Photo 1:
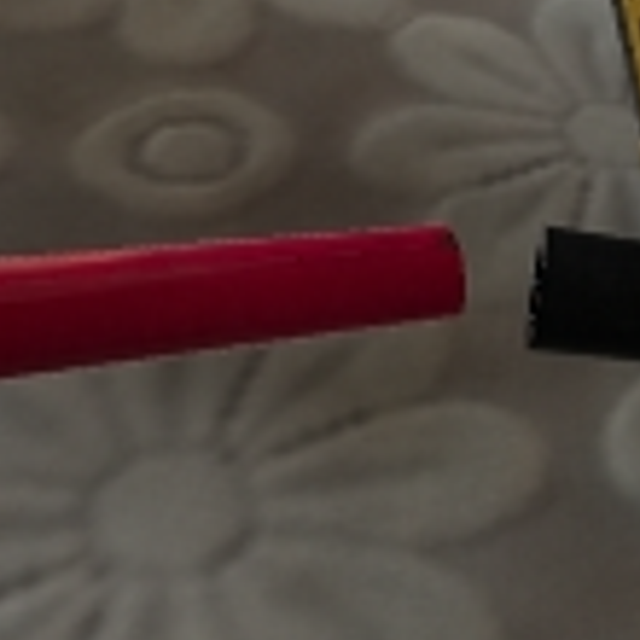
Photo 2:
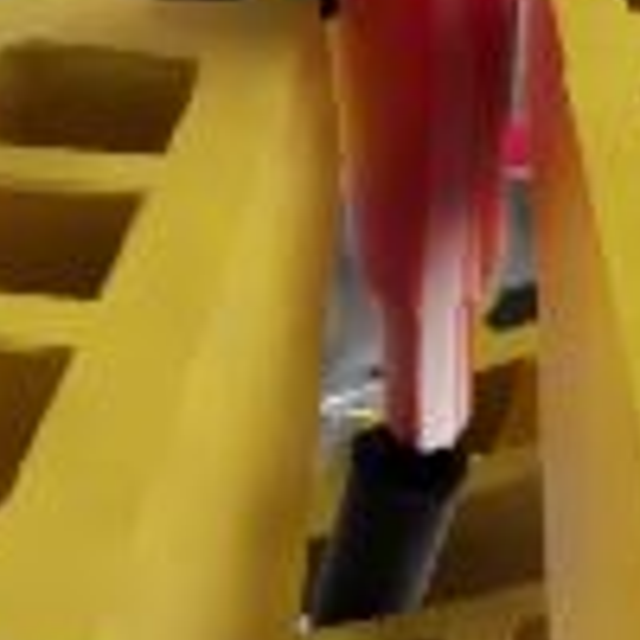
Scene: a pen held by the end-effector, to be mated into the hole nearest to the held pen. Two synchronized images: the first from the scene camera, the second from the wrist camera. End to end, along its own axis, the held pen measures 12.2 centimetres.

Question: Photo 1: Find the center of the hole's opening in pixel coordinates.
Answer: [535, 288]

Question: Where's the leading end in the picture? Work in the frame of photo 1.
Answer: [450, 271]

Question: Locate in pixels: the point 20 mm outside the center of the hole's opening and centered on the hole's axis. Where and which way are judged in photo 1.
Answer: [263, 252]

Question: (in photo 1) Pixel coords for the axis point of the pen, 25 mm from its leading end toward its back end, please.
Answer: [58, 313]

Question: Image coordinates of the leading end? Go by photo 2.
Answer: [427, 410]

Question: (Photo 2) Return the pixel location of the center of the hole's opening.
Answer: [410, 459]

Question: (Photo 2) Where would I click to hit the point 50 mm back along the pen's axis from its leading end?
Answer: [423, 143]

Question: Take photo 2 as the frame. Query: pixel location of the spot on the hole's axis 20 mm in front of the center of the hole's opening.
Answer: [453, 320]

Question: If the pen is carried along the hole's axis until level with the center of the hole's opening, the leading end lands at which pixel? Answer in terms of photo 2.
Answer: [414, 454]

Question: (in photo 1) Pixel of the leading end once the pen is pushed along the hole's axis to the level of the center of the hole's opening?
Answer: [535, 282]

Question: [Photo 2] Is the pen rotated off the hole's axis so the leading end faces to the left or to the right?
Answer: Right

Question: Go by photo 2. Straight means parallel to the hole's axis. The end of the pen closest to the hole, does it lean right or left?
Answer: It leans right.

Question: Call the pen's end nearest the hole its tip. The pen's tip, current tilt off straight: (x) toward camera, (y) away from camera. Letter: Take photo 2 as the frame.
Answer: y

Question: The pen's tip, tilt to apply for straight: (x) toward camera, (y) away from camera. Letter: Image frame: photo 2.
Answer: x

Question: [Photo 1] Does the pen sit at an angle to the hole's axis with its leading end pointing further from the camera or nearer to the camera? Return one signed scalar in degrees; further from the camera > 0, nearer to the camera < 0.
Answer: +17

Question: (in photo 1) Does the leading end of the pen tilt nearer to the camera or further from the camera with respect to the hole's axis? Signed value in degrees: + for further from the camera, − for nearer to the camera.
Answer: +17
